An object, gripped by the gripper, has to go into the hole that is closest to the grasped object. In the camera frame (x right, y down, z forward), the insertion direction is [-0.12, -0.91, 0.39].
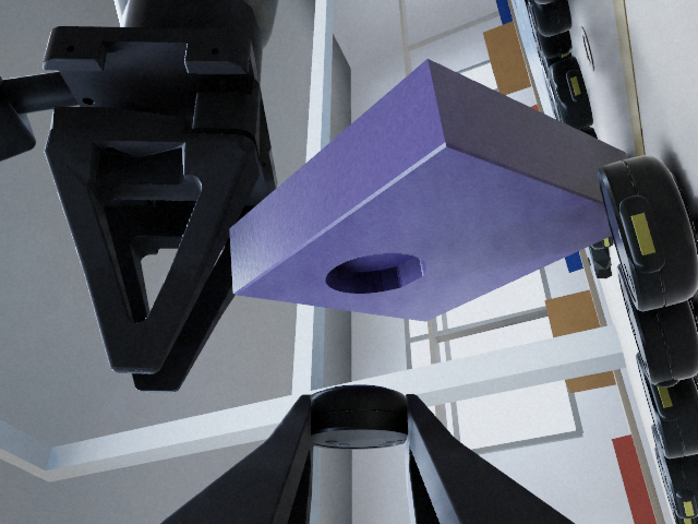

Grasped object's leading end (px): (356, 392)
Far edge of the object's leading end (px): (359, 403)
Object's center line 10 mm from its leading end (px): (357, 430)
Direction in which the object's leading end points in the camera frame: [-0.01, -0.91, 0.42]
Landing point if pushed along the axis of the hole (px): (341, 270)
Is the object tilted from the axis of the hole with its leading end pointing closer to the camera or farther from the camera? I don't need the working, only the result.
Farther
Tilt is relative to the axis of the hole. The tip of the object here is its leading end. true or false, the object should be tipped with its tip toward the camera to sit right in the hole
true
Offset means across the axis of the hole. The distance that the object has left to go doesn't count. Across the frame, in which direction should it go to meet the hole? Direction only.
right
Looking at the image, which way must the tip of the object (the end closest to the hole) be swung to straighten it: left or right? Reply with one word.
left
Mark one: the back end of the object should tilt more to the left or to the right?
right
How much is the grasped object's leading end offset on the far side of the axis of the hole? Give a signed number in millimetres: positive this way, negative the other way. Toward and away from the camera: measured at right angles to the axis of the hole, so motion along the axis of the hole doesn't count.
-7
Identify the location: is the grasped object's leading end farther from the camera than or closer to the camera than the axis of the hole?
Closer
